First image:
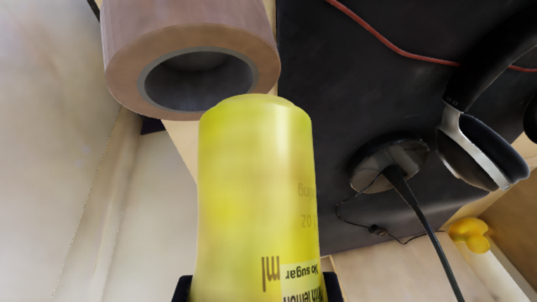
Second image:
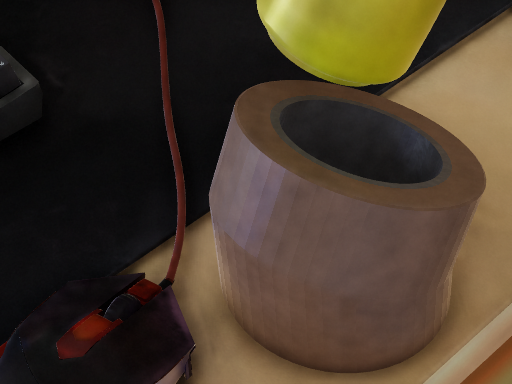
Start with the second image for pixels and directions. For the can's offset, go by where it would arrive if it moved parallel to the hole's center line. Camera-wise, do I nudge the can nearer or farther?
nearer

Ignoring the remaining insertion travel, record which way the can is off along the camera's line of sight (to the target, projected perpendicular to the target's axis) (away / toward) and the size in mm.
Away, 13.3 mm

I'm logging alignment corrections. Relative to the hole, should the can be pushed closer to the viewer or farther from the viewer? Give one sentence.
It should be pushed closer to the viewer.

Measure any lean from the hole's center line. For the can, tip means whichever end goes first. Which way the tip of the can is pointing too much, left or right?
It points too much to the left.

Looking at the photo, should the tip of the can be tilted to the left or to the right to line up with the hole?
To the right.

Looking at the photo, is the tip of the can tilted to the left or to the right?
To the left.

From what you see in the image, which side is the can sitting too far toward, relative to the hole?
The left

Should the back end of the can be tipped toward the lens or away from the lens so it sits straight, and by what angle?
Away from the lens, 8°

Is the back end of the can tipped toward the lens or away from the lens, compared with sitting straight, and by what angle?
Toward the lens, 8°
